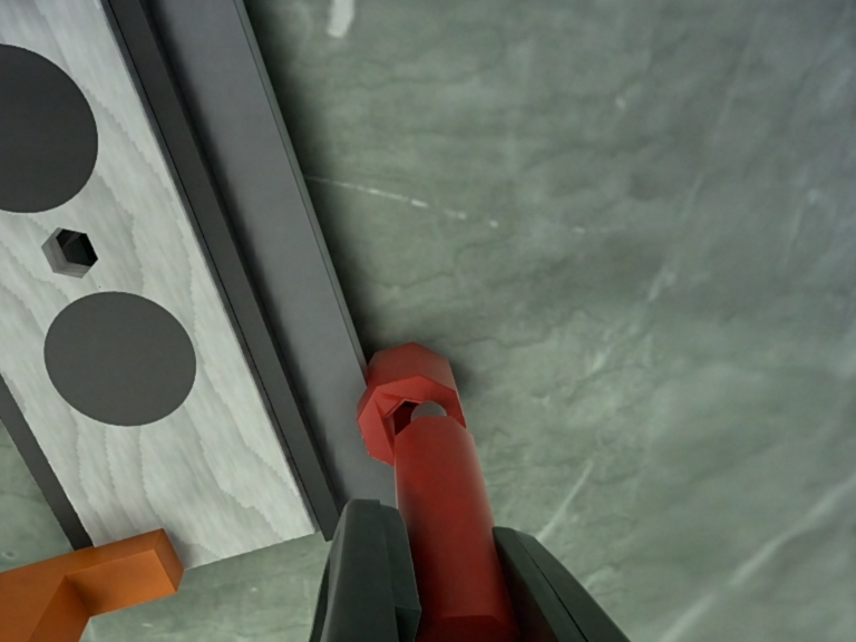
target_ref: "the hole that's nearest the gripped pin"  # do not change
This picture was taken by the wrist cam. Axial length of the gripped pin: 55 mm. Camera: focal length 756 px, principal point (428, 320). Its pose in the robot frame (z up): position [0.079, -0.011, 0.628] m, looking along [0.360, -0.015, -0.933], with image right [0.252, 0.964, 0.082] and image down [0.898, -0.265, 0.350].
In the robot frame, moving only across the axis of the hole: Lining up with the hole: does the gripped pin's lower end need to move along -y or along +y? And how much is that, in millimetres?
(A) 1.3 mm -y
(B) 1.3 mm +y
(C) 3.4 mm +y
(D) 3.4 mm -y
D
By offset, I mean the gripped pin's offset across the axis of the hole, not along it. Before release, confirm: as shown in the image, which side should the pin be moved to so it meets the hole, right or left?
Left
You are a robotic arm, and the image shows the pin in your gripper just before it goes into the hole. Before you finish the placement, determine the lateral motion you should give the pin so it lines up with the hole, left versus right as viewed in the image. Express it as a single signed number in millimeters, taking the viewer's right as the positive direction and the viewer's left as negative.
-3.0 mm
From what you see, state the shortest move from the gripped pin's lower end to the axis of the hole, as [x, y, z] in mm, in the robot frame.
[3.0, -3.4, 0.0]
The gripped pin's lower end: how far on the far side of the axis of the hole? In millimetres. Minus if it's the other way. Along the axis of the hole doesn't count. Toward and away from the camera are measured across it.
-3.4
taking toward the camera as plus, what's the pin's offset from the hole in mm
+3.4 mm
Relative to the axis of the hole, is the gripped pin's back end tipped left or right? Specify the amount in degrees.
Left, 1°
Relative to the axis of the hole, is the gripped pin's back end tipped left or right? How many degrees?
Left, 1°
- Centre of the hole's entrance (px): (412, 424)
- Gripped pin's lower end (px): (427, 409)
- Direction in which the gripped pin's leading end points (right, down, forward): [-0.07, -0.36, 0.93]
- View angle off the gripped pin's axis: 28°
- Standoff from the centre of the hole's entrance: 2.0 mm
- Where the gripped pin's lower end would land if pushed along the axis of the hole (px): (426, 404)
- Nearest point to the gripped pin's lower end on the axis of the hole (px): (413, 430)
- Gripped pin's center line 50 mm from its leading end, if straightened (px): (465, 622)
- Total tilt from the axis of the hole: 1°
